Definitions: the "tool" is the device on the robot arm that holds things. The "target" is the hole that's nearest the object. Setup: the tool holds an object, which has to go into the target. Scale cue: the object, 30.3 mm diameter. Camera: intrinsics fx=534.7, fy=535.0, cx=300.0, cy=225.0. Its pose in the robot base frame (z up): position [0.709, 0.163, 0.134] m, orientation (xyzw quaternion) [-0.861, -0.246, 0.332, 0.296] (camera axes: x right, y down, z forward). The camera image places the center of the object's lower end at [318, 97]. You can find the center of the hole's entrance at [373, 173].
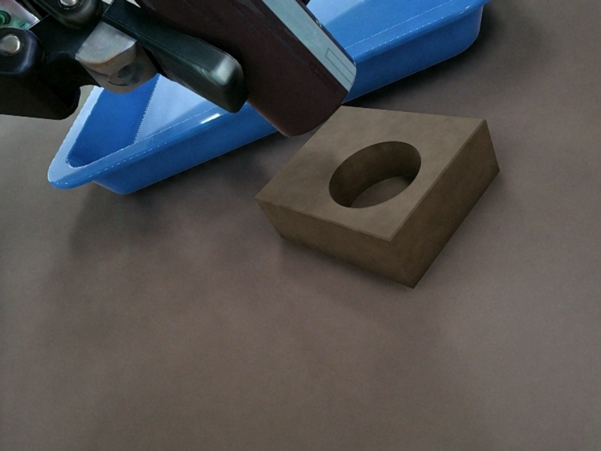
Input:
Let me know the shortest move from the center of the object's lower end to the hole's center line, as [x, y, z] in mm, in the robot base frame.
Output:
[1.4, 5.8, 0.0]
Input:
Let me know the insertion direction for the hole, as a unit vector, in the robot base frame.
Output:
[0.00, 0.00, -1.00]
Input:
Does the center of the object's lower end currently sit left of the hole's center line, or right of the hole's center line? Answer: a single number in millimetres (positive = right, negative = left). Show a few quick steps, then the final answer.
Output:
Lower end at [318, 97], hole at [373, 173]
Gap along the axis ≈ 35.9 mm
Pushed straight in, it lands at [360, 183]
Its miss has a component of 16.2 px left
Scale that way ≈ 2.96 px/mm
Offset = 16.2 / 2.96 = 5.5 mm
Answer: -5.5
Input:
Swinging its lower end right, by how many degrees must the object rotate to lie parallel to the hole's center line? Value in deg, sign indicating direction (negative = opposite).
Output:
-17
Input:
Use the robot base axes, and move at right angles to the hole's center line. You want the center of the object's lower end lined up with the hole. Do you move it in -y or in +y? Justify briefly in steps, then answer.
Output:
Move right ≈ 5.5 mm, along [0.60, 0.80, 0.00]
Move away from the camera ≈ 2.3 mm, along [-0.80, 0.60, 0.00]
y: 5.5 × 0.8 + 2.3 × 0.6 = 5.8 mm
Answer: +y
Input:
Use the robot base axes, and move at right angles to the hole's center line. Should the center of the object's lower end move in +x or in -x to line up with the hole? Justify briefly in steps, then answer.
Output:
Move right ≈ 5.5 mm, along [0.60, 0.80, 0.00]
Move away from the camera ≈ 2.3 mm, along [-0.80, 0.60, 0.00]
x: 5.5 × 0.6 + 2.3 × -0.8 = 1.5 mm
Answer: +x
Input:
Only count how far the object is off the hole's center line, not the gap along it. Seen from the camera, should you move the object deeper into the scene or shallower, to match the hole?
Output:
Deeper
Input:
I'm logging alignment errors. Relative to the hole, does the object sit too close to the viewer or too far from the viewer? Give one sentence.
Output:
It sits too close to the viewer.
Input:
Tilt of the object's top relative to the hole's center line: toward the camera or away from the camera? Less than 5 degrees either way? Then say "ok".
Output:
ok
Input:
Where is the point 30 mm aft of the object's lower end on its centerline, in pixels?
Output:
[246, 26]
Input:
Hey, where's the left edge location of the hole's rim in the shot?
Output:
[329, 194]
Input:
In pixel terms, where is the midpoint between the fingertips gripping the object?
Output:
[272, 41]
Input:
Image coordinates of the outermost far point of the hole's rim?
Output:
[361, 149]
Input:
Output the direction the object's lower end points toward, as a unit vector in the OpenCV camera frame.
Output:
[0.67, 0.52, 0.54]
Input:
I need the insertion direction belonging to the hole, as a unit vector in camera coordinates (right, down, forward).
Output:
[0.43, 0.67, 0.61]
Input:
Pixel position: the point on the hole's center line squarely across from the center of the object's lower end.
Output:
[332, 86]
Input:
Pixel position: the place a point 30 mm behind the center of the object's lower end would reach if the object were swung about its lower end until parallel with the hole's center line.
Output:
[272, 5]
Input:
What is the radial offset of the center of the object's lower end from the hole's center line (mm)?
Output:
6.0 mm
